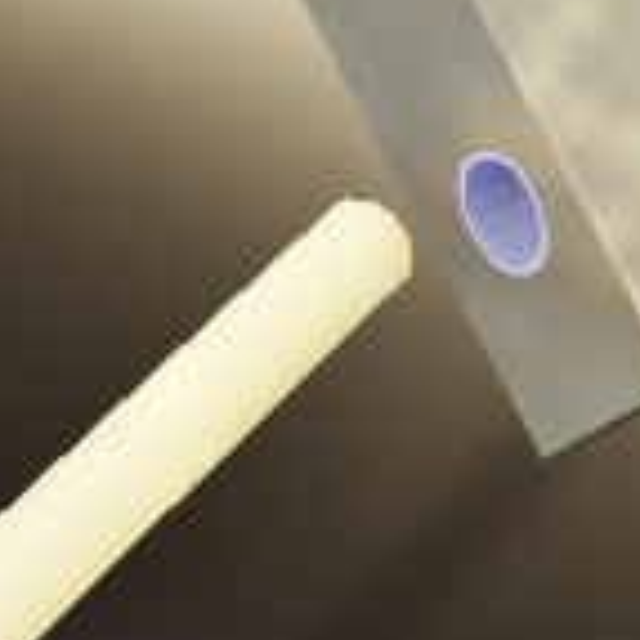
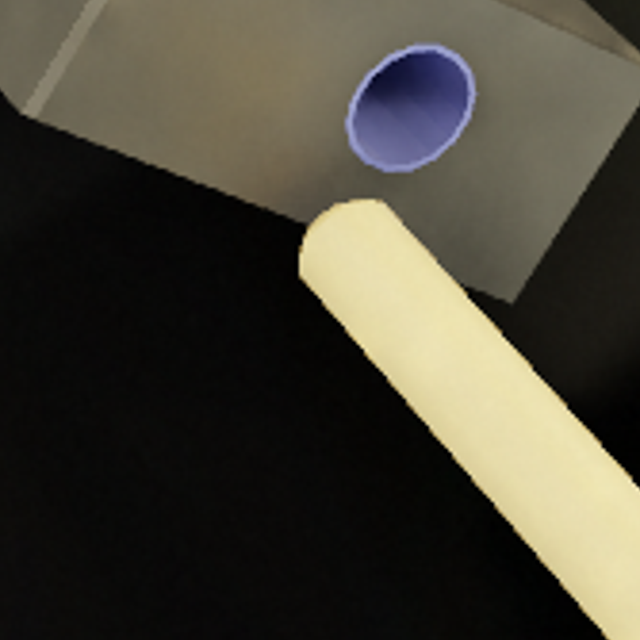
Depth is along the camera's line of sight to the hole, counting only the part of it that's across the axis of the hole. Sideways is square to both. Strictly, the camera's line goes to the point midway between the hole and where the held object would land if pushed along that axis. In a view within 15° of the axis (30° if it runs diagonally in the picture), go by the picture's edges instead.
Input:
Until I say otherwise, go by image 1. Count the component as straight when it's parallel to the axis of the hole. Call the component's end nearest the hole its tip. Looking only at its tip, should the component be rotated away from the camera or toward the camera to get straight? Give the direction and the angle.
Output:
Away from the camera, 7°

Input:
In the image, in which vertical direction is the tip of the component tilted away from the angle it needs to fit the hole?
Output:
Up

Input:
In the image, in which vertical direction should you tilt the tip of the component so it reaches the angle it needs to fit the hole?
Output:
Down

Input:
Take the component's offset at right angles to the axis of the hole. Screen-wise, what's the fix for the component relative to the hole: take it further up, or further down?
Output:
Take it further down on the screen.

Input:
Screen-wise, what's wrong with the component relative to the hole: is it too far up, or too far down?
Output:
It's too far up on the screen.

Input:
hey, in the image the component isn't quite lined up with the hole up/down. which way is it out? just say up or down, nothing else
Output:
up

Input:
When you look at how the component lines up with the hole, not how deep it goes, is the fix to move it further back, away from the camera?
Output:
No
